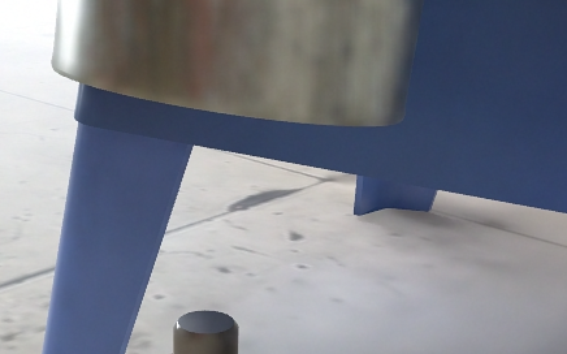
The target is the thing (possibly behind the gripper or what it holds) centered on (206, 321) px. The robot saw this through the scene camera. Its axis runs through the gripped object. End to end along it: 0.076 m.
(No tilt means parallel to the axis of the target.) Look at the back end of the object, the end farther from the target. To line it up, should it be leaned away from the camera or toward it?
Toward it

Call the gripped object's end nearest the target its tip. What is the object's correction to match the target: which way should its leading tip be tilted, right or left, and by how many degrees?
Right, 7 degrees

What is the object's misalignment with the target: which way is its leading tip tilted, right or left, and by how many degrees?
Left, 7 degrees

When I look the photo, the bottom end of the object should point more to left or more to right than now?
right

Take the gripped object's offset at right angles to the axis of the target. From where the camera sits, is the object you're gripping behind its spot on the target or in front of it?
Behind

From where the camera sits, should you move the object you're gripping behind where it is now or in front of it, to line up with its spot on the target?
In front

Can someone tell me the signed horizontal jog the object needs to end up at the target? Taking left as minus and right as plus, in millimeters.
-3.7 mm

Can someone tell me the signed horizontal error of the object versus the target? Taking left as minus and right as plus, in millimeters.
+3.7 mm
